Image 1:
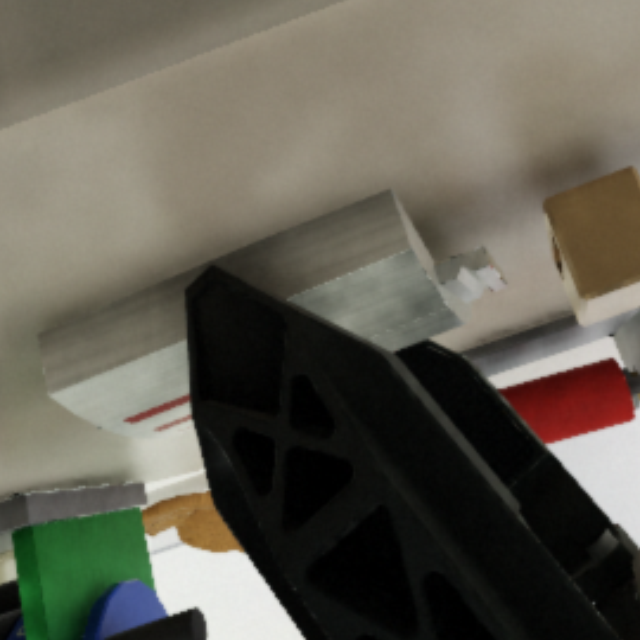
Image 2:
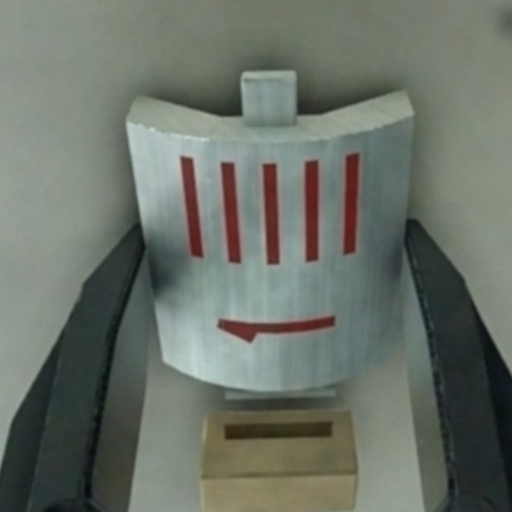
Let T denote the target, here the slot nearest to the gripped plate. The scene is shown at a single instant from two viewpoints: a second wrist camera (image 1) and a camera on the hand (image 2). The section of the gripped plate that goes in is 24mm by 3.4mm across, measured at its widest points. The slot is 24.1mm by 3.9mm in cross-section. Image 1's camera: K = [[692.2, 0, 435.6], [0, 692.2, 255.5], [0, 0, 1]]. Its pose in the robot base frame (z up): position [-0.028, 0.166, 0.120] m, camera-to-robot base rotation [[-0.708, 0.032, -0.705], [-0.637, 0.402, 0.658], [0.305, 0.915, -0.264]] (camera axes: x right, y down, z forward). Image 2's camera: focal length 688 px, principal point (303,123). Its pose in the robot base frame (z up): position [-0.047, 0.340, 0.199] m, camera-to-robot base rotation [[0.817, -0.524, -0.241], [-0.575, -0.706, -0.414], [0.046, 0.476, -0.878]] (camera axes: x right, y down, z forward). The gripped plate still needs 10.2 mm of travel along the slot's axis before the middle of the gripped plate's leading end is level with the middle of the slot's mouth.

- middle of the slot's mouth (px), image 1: (557,257)
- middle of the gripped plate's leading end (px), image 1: (496,267)
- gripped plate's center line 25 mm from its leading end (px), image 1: (364,319)
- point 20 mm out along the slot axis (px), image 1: (447,297)
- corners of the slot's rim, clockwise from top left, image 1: (551,230), (560,252), (563,280), (555,261)
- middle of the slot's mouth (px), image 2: (278,430)
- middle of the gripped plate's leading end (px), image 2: (280,392)
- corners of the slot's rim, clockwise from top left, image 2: (225,424), (331,421), (332,436), (224,439)
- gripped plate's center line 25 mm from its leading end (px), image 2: (277,308)
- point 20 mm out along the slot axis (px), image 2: (278,367)
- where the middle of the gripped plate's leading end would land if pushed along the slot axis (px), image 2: (280,423)
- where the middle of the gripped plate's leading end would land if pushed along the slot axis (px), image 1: (553,247)
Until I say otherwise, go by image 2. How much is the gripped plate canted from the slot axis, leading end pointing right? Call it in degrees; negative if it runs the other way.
2
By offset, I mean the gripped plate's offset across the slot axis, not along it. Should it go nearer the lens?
Yes
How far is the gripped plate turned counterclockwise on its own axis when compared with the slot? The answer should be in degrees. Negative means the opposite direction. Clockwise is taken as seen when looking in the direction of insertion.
-1
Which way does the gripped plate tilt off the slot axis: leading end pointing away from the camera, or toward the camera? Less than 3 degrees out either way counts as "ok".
ok
